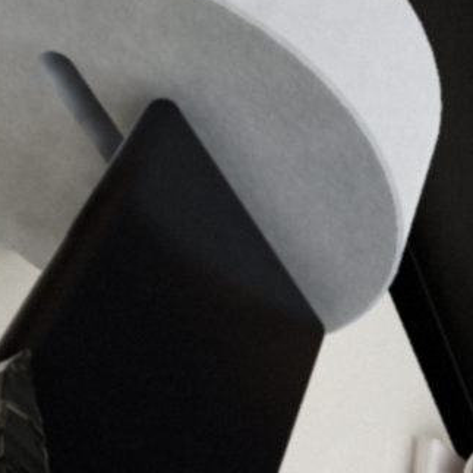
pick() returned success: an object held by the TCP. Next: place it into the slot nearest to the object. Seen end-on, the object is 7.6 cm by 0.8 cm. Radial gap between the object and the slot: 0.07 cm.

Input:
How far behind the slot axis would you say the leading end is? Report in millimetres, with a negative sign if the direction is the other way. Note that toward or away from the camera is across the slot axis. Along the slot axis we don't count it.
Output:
-9.9
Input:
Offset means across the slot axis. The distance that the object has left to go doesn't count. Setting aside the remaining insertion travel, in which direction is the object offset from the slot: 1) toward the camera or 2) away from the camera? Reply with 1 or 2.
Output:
1
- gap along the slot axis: 2.2 mm
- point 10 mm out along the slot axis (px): (120, 215)
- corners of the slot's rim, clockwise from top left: (29, 55), (62, 48), (230, 292), (199, 293)
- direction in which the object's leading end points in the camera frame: [0.33, -0.68, 0.65]
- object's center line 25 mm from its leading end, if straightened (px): (205, 310)
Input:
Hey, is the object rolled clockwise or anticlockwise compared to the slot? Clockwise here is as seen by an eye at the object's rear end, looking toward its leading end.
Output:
anticlockwise
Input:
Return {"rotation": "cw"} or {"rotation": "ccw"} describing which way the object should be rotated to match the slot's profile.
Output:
{"rotation": "cw"}
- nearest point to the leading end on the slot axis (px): (134, 191)
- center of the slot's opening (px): (138, 184)
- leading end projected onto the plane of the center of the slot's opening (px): (250, 213)
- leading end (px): (247, 221)
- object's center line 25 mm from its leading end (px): (206, 310)
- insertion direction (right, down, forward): [0.34, -0.68, 0.65]
